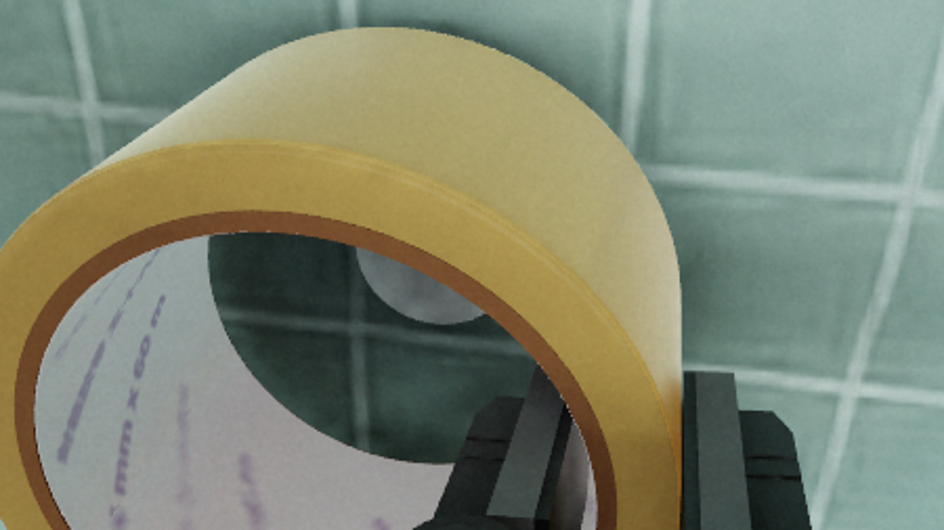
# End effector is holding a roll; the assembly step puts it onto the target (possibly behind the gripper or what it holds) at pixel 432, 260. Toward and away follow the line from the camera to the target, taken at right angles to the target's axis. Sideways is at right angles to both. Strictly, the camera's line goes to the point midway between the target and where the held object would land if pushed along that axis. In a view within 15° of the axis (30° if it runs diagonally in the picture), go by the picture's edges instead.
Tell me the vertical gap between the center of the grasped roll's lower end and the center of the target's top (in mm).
2.4
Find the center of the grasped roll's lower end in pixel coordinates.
(410, 296)
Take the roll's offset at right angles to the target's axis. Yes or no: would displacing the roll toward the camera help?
Yes
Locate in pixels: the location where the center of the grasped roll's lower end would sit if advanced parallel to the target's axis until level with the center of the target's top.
(413, 289)
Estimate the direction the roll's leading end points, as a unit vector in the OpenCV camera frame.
[0.13, -0.48, 0.87]
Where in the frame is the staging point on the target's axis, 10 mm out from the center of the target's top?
(420, 287)
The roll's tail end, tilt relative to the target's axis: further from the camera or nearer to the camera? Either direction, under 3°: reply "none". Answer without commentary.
none
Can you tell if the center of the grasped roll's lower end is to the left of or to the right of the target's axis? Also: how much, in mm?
0.9 mm left
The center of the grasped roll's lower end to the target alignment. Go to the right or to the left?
right
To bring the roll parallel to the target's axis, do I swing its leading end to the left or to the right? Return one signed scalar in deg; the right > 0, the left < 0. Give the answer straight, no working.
-1.0
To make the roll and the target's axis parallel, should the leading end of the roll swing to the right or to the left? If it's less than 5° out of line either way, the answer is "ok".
ok
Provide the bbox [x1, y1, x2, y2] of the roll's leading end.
[153, 26, 678, 505]
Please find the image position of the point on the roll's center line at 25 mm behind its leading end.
(371, 371)
